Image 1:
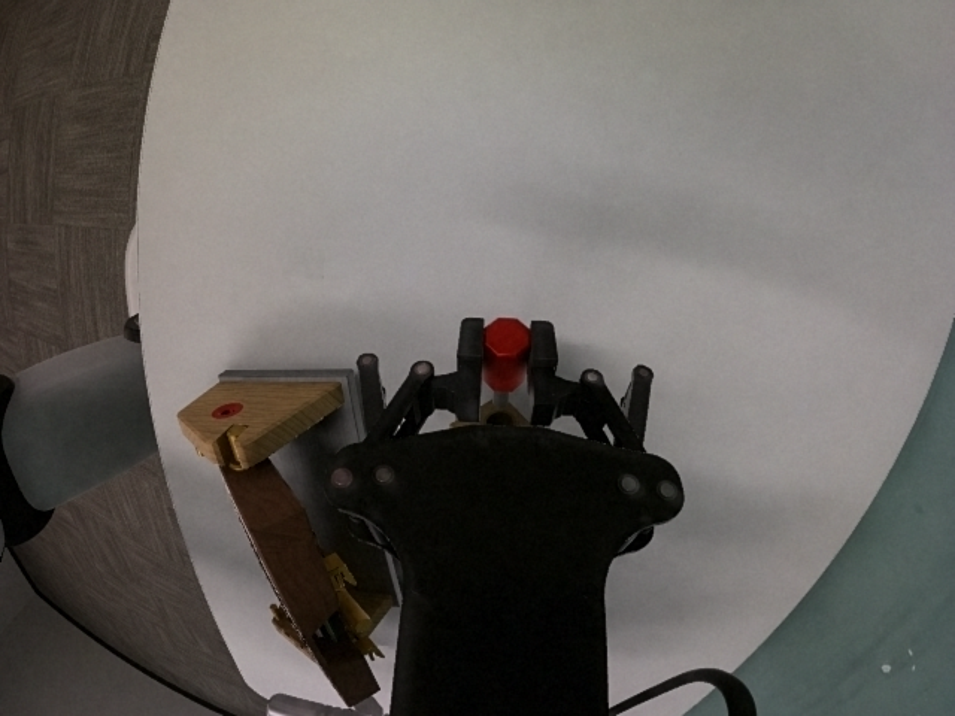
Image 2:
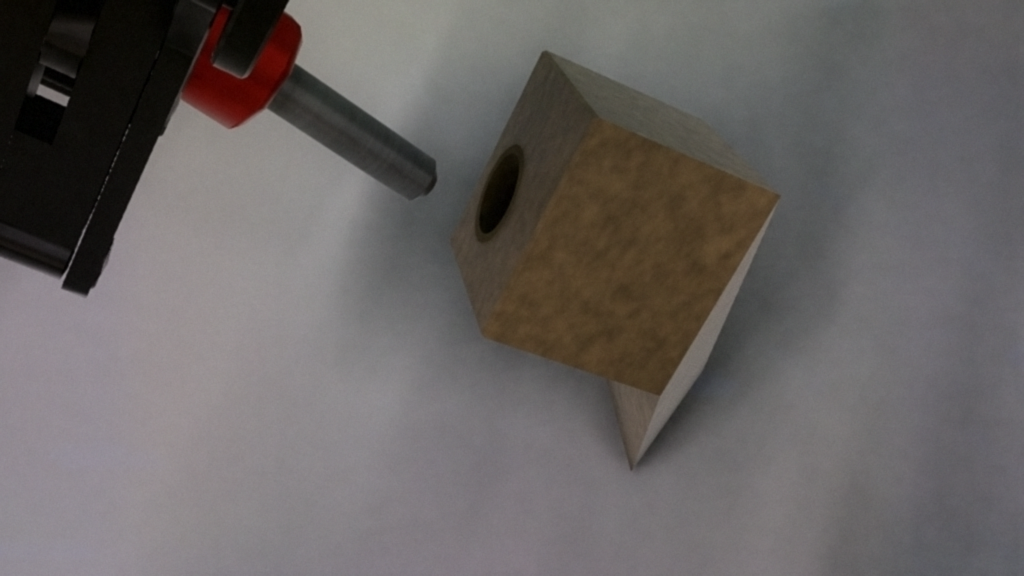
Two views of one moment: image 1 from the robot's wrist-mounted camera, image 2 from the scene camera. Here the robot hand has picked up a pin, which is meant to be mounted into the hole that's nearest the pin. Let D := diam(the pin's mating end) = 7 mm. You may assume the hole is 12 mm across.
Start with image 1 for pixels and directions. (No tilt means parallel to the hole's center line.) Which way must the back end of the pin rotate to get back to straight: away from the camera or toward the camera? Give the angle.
Away from the camera, 15°
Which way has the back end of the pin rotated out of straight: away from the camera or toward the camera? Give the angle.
Toward the camera, 15°
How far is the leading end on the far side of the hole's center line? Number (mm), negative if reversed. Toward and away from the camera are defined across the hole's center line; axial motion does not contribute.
4.7
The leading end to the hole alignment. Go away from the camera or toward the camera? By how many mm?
4.7 mm toward
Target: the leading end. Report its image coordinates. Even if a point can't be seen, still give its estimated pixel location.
(500, 402)
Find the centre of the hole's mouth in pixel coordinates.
(499, 422)
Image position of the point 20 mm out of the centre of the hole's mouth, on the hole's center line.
(498, 394)
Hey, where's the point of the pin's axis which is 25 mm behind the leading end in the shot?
(503, 376)
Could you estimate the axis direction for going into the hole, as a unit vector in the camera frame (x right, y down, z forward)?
[0.07, 0.69, 0.72]
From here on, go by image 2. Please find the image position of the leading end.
(428, 185)
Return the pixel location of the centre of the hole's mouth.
(498, 193)
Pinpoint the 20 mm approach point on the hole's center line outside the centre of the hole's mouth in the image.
(367, 142)
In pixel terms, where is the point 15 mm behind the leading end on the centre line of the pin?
(344, 128)
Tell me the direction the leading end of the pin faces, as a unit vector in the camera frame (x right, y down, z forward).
[0.72, 0.46, 0.51]
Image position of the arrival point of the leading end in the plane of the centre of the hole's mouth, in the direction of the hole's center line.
(484, 206)
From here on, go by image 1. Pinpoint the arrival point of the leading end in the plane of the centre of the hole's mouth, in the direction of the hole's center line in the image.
(500, 414)
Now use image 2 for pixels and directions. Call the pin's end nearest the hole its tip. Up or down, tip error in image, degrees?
Down 12°
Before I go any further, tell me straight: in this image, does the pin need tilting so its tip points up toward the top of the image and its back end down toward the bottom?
Yes
